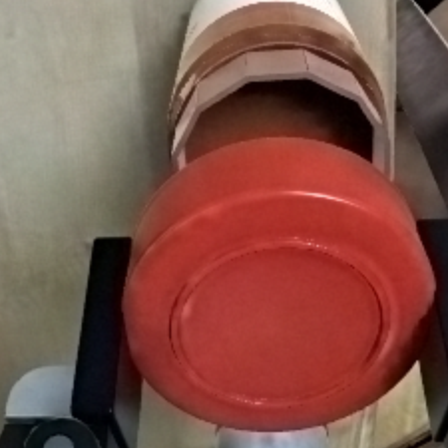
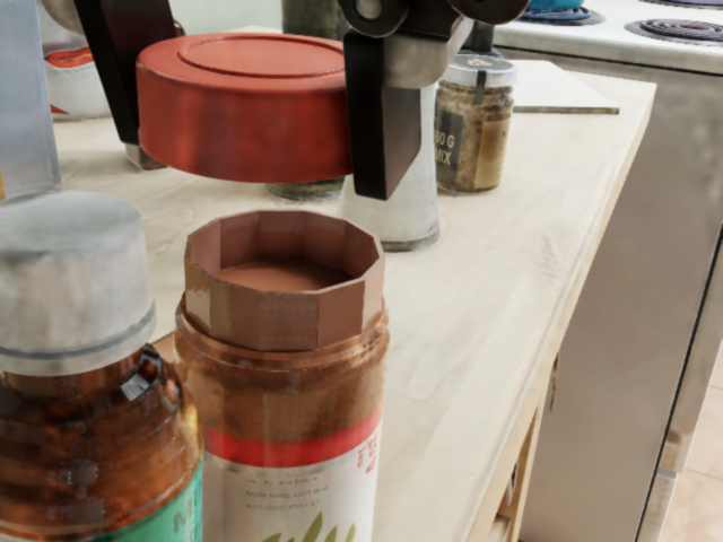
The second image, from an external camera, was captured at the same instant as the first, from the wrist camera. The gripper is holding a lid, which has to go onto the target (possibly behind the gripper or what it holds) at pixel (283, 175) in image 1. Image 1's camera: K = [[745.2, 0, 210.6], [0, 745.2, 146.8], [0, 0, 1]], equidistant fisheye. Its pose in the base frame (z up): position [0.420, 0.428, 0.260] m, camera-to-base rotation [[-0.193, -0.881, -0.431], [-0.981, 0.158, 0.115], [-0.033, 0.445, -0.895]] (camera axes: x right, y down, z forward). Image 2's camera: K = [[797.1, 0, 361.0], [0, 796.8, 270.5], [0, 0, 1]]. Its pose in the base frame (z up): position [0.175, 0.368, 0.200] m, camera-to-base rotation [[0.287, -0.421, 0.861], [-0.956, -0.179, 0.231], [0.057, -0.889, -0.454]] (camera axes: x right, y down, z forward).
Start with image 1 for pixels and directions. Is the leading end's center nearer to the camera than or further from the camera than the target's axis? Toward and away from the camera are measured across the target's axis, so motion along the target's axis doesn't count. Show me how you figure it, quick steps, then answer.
Image 1: leading end at [274, 267], target at [283, 175]
Image 2: leading end at [266, 139], target at [286, 246]
Let g be the gap along the axis, d the offset away from image 1's camera, and s the offset to the right in image 1
s ≈ -3.3 mm
In image 1 it looks 17.2 mm out along the axis: 0.48 g + 0.88 d + 0.02 s = 17.2
In image 2 it looks 24.2 mm out along the axis: 0.9 g - 0.39 d - 0.18 s = 24.2
Solving: g = 28.1 mm, d = 4.3 mm
Answer: Further
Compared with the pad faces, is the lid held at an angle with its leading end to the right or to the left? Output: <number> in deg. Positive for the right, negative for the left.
-1
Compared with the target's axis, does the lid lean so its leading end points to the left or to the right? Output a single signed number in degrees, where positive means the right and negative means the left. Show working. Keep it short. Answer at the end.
Leading end at [274, 267]
10 mm back along its center line: [277, 299]
If it were straight, that would be at [277, 299]
The difference has a component of 0.8 px to the right
At about 5.56 px/mm, that's 0.8 / 5.56 = 0.1 mm
Its back end leans asin(0.1 / 10) = 1° that way, so its leading end points to the left
Answer: -1
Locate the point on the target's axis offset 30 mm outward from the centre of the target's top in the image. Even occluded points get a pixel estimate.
[291, 252]
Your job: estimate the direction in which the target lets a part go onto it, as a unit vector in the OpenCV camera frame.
[0.03, -0.45, 0.89]
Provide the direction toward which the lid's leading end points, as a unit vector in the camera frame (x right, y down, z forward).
[0.02, -0.45, 0.89]
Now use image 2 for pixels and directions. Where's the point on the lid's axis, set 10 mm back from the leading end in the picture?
[266, 96]
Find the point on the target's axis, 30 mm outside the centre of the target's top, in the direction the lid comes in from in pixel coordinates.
[287, 128]
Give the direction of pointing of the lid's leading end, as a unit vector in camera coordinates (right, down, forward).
[-0.07, 0.88, 0.46]
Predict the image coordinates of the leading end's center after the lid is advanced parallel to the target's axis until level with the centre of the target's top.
[266, 250]
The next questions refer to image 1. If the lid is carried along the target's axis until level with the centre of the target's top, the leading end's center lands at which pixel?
[269, 193]
